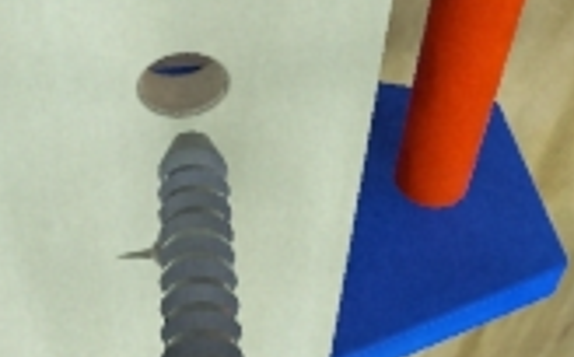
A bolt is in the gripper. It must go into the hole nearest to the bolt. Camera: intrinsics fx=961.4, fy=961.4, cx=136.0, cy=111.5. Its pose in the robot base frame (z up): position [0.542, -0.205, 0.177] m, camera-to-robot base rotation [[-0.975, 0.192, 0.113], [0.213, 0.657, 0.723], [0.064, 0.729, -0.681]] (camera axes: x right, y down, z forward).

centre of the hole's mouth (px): (183, 86)
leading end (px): (191, 145)
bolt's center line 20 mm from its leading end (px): (197, 268)
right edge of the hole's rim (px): (226, 80)
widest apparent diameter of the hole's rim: 87 px
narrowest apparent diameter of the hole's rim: 60 px
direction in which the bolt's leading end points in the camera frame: [0.00, -0.70, 0.71]
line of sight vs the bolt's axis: 46.8 deg
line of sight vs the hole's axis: 45.9 deg

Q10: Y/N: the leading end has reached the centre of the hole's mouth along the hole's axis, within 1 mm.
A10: no
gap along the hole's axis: 11.3 mm
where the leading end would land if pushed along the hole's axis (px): (183, 85)
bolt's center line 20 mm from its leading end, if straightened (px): (208, 272)

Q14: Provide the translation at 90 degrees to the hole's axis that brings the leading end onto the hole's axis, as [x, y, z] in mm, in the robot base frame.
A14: [0.1, 0.3, 0.0]

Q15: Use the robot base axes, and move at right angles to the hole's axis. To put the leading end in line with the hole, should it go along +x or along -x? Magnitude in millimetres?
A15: 0.1 mm +x

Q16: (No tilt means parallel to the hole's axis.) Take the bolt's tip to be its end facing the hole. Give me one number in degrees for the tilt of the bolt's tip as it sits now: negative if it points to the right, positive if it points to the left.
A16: -3.6°

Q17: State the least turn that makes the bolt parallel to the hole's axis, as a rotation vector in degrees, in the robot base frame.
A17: [-3, -3, 0]

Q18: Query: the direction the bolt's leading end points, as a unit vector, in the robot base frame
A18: [-0.06, 0.05, -1.00]

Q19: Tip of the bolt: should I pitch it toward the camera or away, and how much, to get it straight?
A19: Toward, 2.7°

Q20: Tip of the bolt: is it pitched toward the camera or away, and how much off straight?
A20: Away, 2.7°
